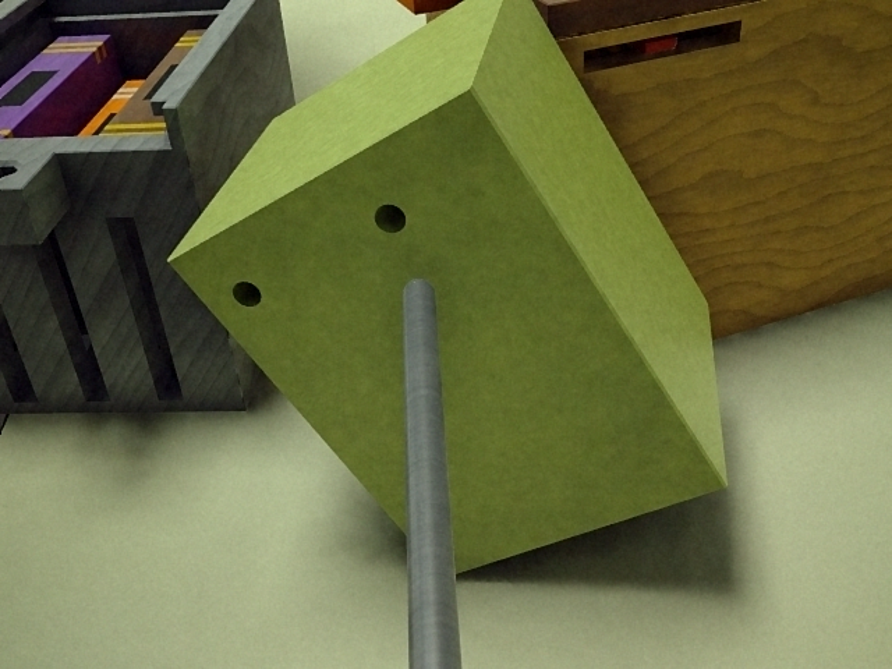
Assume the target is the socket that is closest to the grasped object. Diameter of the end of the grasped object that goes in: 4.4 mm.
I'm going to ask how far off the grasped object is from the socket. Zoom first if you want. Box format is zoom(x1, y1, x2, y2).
zoom(310, 180, 590, 460)
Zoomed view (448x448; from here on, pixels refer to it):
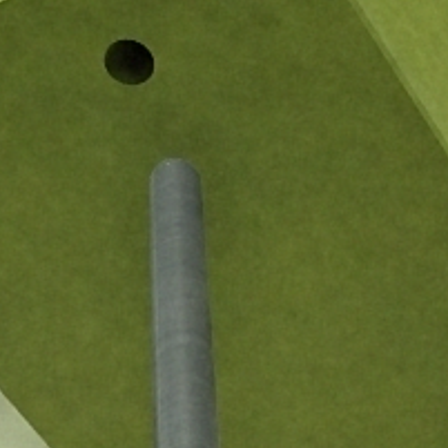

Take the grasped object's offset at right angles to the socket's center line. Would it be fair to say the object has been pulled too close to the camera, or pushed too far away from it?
pulled

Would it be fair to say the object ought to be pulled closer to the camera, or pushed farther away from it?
pushed

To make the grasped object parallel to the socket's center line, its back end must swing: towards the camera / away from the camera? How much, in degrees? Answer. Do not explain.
Away, 7°

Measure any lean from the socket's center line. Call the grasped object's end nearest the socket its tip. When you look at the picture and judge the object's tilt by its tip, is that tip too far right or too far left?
The tip is too far left.

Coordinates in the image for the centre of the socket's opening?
(129, 62)

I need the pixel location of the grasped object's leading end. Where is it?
(174, 171)

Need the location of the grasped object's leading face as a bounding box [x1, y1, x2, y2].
[150, 150, 198, 192]

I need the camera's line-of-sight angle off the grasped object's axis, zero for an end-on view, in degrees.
29°

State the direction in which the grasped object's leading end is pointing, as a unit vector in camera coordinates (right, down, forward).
[-0.05, -0.53, 0.85]

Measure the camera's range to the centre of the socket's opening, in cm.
15.3 cm

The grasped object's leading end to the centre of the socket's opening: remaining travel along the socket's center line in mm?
19.4 mm

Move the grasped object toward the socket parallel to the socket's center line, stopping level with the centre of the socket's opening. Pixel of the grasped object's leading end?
(210, 63)

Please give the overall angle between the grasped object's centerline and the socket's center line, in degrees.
12°
